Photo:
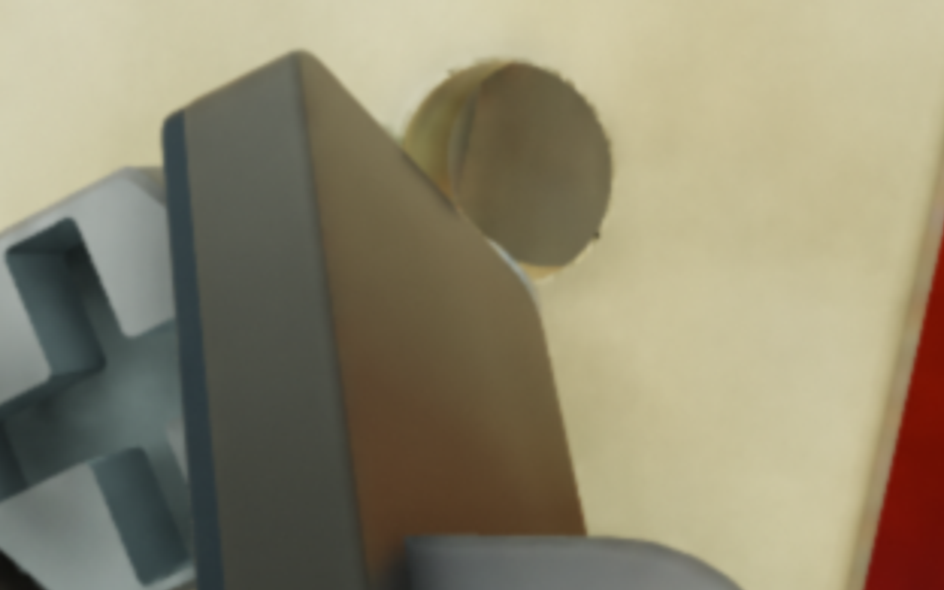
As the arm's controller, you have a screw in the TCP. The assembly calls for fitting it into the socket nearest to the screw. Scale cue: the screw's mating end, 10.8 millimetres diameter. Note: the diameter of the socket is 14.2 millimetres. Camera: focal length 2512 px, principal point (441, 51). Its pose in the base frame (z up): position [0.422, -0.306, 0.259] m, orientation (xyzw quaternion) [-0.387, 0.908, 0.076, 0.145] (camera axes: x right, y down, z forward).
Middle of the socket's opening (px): (503, 173)
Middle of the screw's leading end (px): (488, 311)
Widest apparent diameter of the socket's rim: 224 px
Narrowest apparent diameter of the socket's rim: 212 px
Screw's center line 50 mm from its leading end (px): (120, 397)
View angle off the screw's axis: 19 degrees
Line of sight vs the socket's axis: 18 degrees
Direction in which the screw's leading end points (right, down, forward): [0.33, 0.03, 0.94]
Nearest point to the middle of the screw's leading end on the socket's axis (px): (465, 182)
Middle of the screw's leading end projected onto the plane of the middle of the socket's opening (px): (524, 297)
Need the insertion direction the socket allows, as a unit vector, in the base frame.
[0.00, 0.00, -1.00]
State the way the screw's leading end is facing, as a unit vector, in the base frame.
[-0.04, 0.03, -1.00]
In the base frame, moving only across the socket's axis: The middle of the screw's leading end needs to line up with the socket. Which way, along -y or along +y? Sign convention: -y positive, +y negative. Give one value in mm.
4
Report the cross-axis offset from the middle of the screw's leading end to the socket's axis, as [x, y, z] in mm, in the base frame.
[6.7, -4.5, 0.0]
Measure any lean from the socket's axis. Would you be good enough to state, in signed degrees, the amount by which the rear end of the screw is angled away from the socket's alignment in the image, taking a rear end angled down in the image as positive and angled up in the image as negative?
-3°
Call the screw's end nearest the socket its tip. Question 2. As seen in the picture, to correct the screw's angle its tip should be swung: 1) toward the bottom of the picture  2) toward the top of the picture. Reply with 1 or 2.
2
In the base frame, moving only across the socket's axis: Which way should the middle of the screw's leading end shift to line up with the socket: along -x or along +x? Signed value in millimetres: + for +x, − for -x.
7
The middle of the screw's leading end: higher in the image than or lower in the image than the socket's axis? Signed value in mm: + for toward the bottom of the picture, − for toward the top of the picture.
8
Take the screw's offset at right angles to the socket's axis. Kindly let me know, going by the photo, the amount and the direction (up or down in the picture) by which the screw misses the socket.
Down, 8 mm
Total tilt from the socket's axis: 3 degrees
